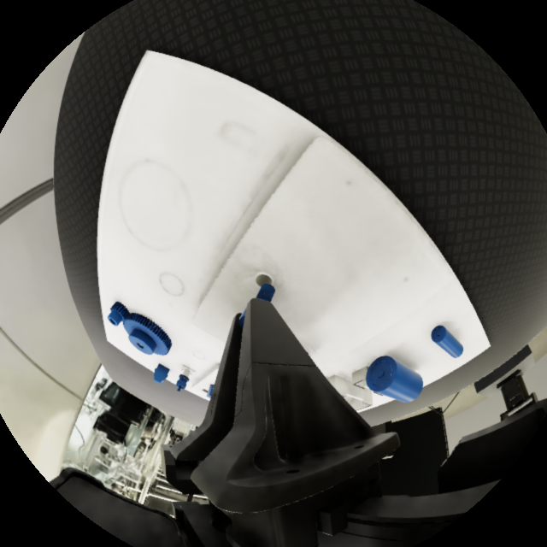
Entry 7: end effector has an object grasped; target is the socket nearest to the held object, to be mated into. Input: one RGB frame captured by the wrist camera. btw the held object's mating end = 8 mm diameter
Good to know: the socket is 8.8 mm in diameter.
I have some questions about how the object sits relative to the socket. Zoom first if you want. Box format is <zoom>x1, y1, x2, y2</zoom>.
<zoom>230, 240, 330, 340</zoom>
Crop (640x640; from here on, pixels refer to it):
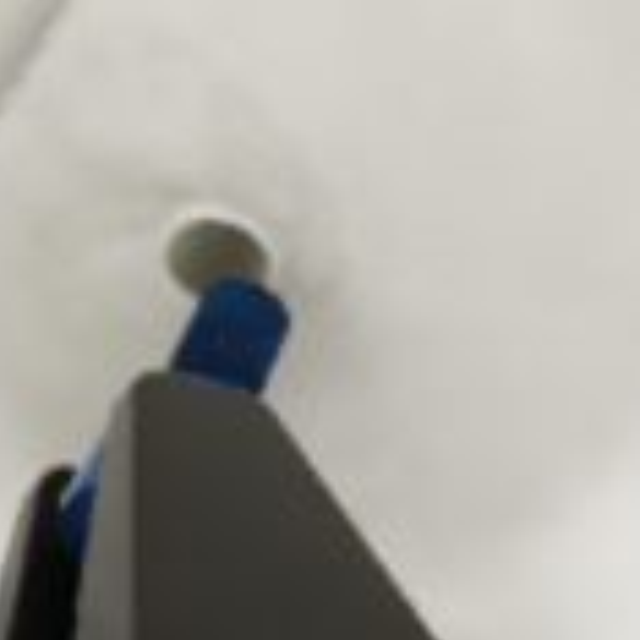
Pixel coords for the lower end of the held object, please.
[244, 314]
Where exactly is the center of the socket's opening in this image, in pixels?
[217, 263]
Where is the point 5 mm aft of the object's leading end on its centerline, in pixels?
[228, 350]
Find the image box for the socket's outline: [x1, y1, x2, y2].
[166, 221, 268, 303]
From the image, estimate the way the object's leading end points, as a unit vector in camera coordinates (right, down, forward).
[0.25, -0.54, 0.80]
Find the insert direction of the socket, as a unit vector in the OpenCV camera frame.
[0.16, -0.58, 0.80]
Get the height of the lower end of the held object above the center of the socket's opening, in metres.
0.0014
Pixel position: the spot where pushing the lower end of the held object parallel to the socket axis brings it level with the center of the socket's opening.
[247, 303]
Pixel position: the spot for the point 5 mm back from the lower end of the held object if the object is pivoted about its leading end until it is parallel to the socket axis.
[233, 352]
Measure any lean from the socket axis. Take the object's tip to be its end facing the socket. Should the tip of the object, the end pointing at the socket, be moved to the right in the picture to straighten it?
No
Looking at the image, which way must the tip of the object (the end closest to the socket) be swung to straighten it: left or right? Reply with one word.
left
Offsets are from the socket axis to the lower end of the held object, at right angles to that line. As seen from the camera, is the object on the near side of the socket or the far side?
far
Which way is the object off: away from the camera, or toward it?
away
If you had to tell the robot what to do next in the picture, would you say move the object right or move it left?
I'd say move it left.
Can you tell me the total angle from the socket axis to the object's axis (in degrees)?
6
